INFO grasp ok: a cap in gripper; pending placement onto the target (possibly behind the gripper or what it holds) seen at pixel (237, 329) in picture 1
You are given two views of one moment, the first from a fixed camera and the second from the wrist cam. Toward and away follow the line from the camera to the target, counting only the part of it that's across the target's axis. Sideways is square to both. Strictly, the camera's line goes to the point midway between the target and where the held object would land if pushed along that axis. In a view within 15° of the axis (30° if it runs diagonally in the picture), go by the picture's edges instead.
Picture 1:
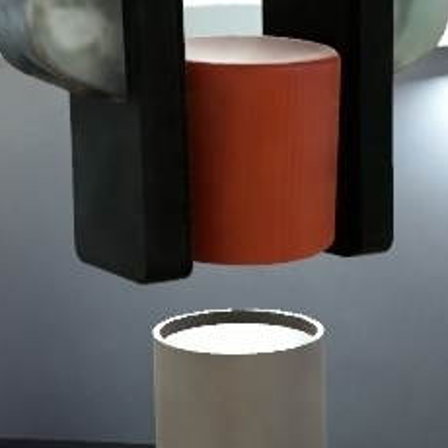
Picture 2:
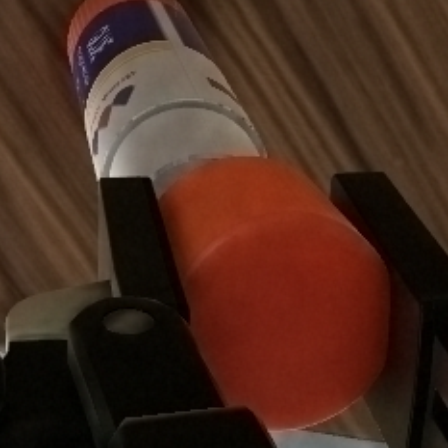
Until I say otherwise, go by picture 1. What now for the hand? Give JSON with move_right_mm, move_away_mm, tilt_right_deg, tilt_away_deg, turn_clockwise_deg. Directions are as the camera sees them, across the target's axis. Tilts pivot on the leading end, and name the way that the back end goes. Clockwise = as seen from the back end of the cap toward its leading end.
{"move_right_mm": 0.2, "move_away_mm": 3.6, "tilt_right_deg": -3, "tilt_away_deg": 6, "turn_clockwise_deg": 0}
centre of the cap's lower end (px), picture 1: (233, 235)
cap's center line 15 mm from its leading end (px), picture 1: (236, 126)
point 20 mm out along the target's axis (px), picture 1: (234, 188)
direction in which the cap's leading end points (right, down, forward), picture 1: [-0.01, 0.97, 0.25]
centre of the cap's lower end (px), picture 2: (239, 254)
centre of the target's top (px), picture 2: (205, 230)
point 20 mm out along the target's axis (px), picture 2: (231, 295)
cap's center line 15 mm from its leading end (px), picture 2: (264, 294)
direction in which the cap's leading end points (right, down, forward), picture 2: [-0.08, -0.25, 0.96]
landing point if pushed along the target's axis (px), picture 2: (220, 211)
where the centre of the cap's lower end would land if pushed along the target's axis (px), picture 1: (236, 336)
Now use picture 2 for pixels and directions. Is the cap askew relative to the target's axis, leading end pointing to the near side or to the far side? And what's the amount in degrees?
6.0 degrees to the far side
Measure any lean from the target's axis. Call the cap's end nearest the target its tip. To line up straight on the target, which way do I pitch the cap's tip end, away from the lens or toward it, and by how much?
Toward the lens, 6.0°
